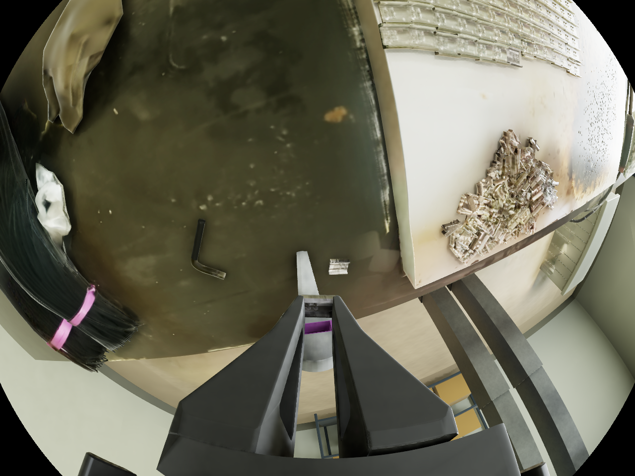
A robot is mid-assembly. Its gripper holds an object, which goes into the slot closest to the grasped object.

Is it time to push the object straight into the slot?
Not yet. Tilt the object's back end 4.6° further from the camera, pivoting on its leading end. Twist it 10.3° anticlockwise, as seen from its back end. Shift the object 2.5 mm to the left and 0.9 mm further from the camera. Then guide it straight in.

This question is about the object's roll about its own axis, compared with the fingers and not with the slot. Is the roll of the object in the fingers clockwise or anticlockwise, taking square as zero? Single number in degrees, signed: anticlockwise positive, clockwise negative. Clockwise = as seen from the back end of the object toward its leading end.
-1.1

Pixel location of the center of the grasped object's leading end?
(318, 314)

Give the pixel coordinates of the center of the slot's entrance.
(314, 327)

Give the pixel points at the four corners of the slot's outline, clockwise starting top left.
(296, 324), (329, 320), (332, 330), (297, 334)

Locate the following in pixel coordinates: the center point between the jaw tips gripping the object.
(318, 305)

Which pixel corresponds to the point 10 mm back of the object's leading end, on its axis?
(318, 302)

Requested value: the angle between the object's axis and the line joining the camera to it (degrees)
33.9°

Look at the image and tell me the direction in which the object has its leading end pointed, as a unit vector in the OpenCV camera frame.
[0.01, 0.79, 0.61]

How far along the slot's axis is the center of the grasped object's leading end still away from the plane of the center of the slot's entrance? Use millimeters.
11.9 mm

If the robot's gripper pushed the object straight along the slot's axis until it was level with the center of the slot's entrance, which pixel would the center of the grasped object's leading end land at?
(319, 329)

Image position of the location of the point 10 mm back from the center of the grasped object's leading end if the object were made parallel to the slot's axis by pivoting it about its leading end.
(318, 301)
